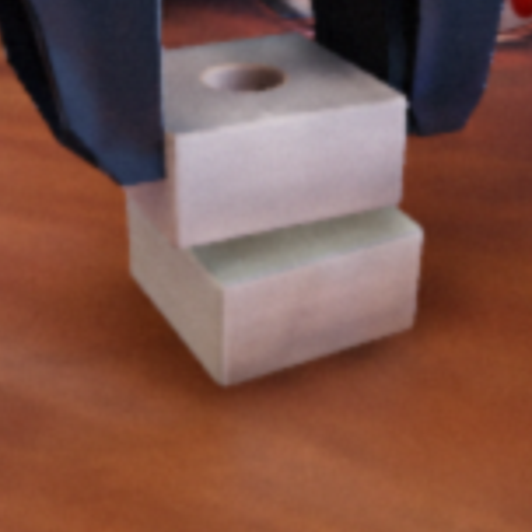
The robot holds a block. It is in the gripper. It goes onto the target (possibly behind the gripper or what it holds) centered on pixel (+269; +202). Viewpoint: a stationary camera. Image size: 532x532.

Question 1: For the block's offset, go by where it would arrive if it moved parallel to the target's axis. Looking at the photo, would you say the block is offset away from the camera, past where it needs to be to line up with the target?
Yes

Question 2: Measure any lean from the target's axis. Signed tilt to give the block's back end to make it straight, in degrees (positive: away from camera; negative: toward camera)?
-3°

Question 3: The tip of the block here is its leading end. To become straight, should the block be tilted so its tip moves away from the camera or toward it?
It should be tilted so its tip moves away from the camera.

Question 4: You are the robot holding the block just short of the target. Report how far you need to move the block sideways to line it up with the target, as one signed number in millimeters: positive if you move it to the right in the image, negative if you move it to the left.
+3.5 mm

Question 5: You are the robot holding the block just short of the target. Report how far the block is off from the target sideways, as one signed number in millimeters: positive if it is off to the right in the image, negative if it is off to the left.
-3.5 mm
